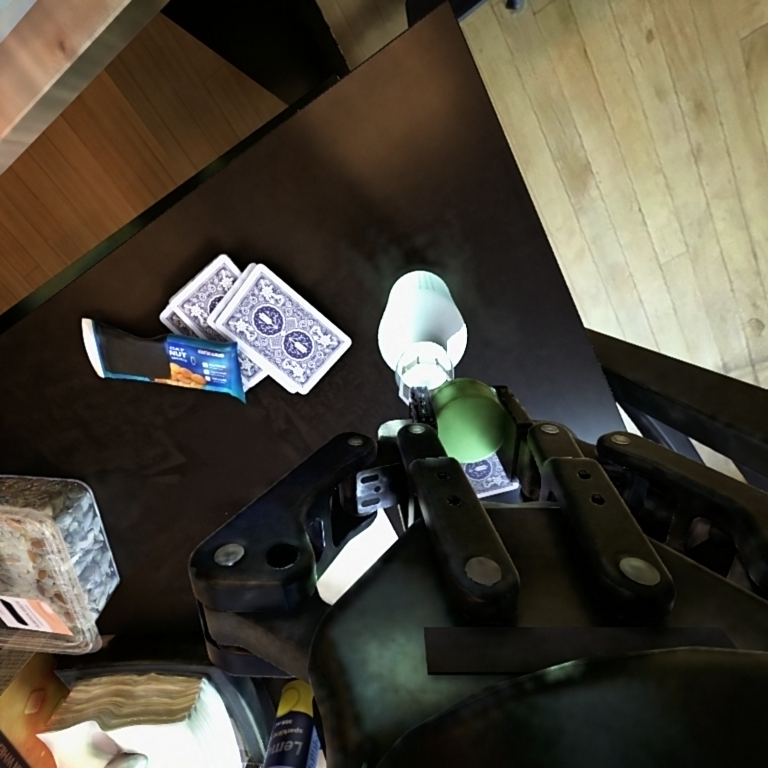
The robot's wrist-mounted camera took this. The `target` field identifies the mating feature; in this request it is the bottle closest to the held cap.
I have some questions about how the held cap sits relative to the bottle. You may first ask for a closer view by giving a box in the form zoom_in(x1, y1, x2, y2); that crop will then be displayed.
zoom_in(390, 290, 580, 480)
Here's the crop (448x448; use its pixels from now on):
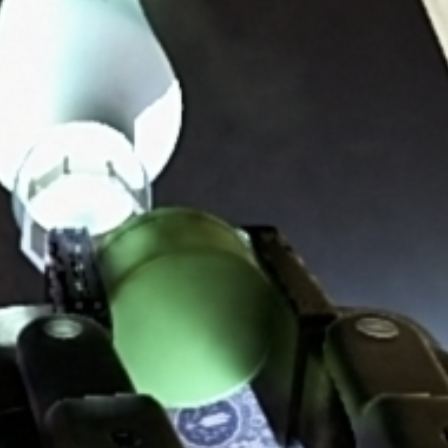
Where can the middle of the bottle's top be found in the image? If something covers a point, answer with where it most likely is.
(83, 231)
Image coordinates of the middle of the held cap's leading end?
(169, 285)
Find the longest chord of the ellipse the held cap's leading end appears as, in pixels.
171 px
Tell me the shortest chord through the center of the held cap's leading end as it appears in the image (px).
151 px
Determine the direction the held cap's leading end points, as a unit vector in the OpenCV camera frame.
[0.00, -0.37, 0.93]
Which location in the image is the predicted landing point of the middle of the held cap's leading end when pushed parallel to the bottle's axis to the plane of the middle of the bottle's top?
(162, 254)
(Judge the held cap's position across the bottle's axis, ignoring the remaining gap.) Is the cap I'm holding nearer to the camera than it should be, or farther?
It's farther than it should be.
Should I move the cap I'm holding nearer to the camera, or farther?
I should move it nearer.
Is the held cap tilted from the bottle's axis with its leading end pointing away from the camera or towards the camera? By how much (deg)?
away, 2°
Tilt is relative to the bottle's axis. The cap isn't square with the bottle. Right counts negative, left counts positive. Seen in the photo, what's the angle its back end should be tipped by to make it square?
4°
